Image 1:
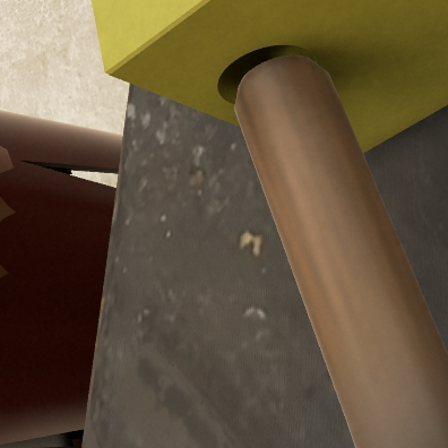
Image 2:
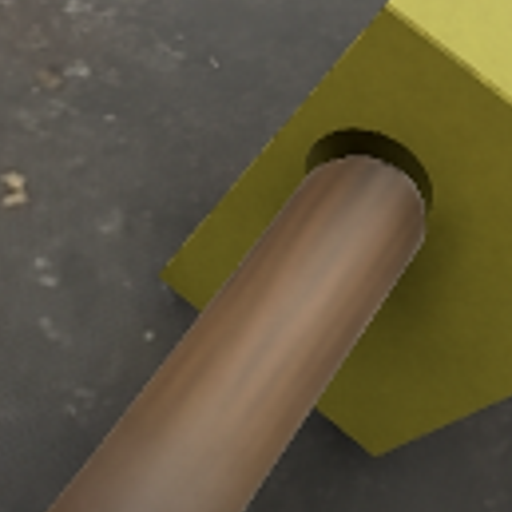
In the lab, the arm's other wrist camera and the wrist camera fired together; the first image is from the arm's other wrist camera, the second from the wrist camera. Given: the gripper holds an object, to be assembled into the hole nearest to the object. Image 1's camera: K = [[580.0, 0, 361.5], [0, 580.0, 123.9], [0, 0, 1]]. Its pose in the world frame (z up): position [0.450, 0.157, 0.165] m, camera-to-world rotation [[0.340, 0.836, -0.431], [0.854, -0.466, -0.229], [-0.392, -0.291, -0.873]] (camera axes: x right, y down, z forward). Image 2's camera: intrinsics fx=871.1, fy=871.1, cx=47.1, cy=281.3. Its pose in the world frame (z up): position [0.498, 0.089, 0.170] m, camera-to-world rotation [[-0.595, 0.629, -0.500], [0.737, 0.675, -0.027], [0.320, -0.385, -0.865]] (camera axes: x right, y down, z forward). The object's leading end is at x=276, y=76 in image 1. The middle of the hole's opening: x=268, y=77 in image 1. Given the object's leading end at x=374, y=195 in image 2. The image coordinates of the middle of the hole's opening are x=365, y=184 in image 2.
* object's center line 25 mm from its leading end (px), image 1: x=315, y=176
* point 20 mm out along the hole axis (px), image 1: x=294, y=154
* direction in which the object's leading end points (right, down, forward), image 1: [-0.37, -0.85, 0.37]
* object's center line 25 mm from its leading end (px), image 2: x=304, y=291
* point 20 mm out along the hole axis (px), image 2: x=315, y=255
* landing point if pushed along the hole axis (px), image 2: x=376, y=191
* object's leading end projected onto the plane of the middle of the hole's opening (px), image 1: x=274, y=72
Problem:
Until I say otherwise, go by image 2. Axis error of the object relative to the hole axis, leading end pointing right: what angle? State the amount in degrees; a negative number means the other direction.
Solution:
+1
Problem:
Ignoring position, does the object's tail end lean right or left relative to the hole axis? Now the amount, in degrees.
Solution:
1 deg left
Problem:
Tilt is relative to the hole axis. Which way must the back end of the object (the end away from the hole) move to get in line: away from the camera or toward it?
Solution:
Toward it
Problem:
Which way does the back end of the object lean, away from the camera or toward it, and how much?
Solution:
Away from the camera, 4 degrees.
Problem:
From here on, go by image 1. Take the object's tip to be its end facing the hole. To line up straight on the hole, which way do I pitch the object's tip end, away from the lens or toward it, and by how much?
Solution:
Away from the lens, 4°
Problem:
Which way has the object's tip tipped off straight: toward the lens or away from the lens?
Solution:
Toward the lens, by 4°.
